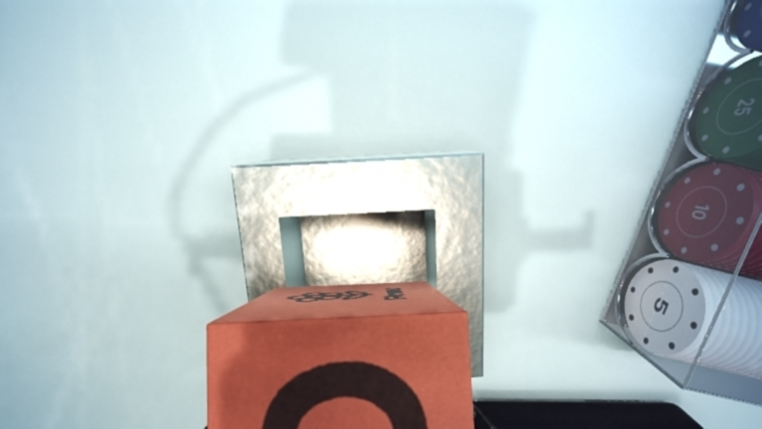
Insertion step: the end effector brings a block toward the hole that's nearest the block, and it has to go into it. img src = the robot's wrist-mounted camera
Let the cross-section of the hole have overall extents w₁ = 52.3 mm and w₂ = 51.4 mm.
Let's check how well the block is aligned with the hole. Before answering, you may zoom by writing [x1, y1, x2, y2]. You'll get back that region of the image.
[210, 69, 570, 429]
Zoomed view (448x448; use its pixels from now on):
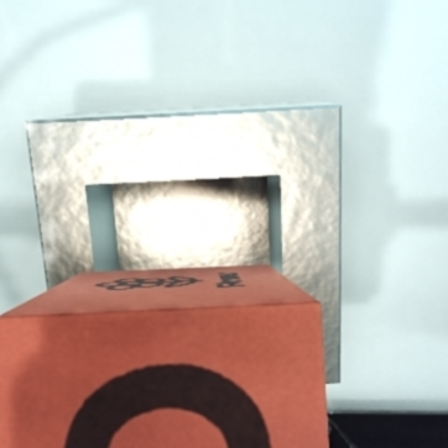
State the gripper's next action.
Tilt the block's tail end 15 deg further from the camera, pivoting on its leading end. Move the block 21 mm nearer to the camera. Then guide it straight in.
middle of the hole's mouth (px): (188, 270)
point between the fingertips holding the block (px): (175, 388)
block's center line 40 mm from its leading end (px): (169, 439)
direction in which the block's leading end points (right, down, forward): [-0.03, 0.07, 1.00]
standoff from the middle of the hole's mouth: 12 mm
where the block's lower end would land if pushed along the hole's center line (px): (181, 338)
